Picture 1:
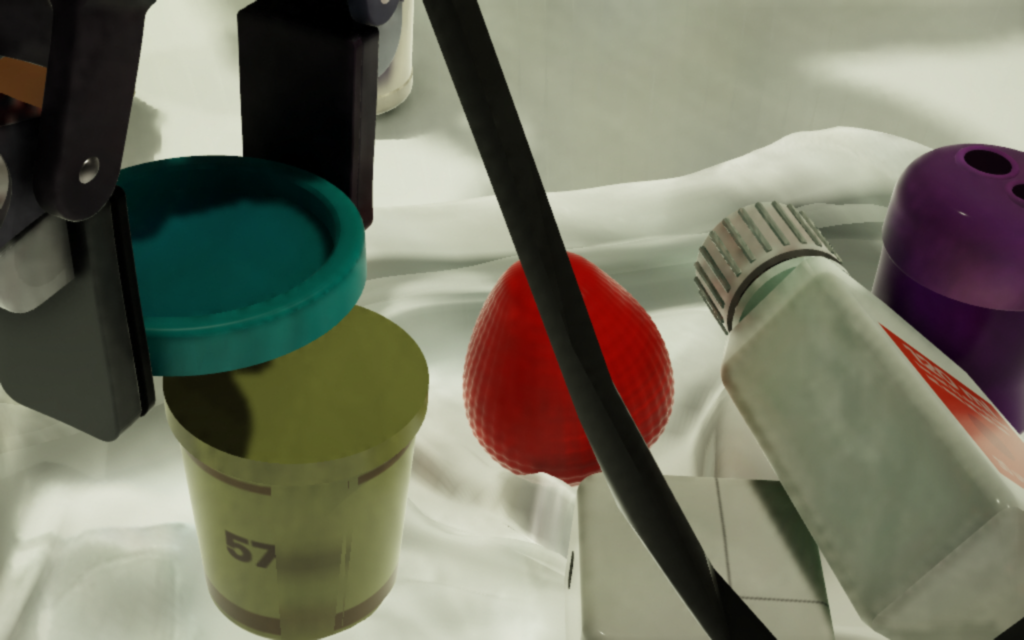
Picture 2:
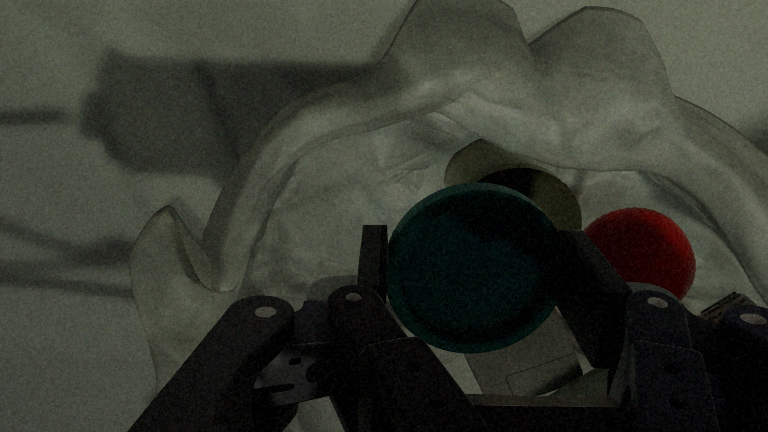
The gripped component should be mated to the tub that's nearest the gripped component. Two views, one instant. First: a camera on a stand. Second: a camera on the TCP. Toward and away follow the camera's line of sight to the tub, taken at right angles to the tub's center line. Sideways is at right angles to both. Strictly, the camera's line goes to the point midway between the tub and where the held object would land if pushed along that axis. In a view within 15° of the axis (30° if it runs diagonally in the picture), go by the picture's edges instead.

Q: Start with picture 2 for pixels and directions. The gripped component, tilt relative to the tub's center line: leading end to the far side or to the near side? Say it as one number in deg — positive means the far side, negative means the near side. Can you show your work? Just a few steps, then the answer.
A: Leading end at (472, 265)
10 mm back along its center line: (477, 281)
If it were straight, that would be at (477, 283)
The difference has a component of 2.0 px to the near side
At about 3.14 px/mm, that's 2.0 / 3.14 = 0.6 mm
Its tail end leans asin(0.6 / 10) = 3° that way, so its leading end points to the far side
=> 3
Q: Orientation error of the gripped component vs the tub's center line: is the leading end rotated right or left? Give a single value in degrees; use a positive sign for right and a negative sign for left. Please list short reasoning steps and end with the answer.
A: Leading end at (472, 265)
10 mm back along its center line: (477, 281)
If it were straight, that would be at (477, 283)
The difference has a component of 1.0 px right
At about 3.69 px/mm, that's 1.0 / 3.69 = 0.3 mm
Its tail end leans asin(0.3 / 10) = 2° that way, so its leading end points left
=> -2
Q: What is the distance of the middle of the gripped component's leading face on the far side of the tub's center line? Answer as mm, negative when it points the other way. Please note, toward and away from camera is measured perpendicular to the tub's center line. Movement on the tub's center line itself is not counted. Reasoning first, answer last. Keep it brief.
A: Picture 2: leading end at (472, 265), tub at (514, 231)
Picture 1: leading end at (200, 276), tub at (297, 373)
Let g be the gap along the axis, d the offset away from picture 2's camera, and s the offset to the right in picture 2
s ≈ -16.0 mm
In picture 2 it looks 3.6 mm out along the axis: 0.49 g + 0.87 d + 0.07 s = 3.6
In picture 1 it looks 15.1 mm out along the axis: 0.78 g - 0.1 d + 0.62 s = 15.1
Solving: g = 30.6 mm, d = -11.8 mm
=> -11.8
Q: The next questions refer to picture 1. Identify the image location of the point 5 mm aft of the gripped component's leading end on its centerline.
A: (196, 248)
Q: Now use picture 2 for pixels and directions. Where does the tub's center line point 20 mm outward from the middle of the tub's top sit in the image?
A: (528, 260)
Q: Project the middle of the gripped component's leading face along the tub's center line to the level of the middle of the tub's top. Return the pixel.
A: (457, 220)
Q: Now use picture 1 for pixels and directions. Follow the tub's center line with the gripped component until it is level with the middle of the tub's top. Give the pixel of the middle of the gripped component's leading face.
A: (211, 428)
